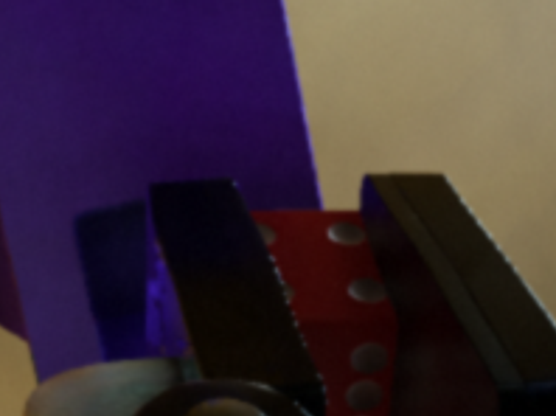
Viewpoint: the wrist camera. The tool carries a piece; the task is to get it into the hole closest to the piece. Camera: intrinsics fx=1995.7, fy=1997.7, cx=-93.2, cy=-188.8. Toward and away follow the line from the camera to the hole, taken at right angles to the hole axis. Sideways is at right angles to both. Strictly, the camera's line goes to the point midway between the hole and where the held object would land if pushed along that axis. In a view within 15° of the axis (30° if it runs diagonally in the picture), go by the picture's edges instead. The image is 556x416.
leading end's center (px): [281, 278]
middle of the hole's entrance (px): [169, 273]
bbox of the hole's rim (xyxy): [69, 178, 268, 366]
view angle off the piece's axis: 39°
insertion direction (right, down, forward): [-0.01, -0.22, 0.98]
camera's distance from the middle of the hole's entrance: 18.9 cm
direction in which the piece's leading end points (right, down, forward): [-0.02, -0.41, 0.91]
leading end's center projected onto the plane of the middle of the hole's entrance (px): [252, 211]
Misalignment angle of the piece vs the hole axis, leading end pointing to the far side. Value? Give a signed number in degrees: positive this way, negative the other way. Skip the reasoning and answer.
-11
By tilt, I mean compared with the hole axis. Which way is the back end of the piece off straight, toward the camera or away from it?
Away from the camera, by 11°.
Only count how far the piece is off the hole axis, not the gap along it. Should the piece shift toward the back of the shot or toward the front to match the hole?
Toward the back
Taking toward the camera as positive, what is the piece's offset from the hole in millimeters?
3.0 mm
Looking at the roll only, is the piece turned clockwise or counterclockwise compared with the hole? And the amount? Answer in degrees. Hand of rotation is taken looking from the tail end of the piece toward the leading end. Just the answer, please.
13° clockwise
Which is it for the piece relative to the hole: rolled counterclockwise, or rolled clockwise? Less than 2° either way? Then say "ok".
clockwise
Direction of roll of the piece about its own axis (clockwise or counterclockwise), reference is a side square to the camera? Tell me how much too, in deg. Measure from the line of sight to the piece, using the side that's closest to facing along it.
19° clockwise
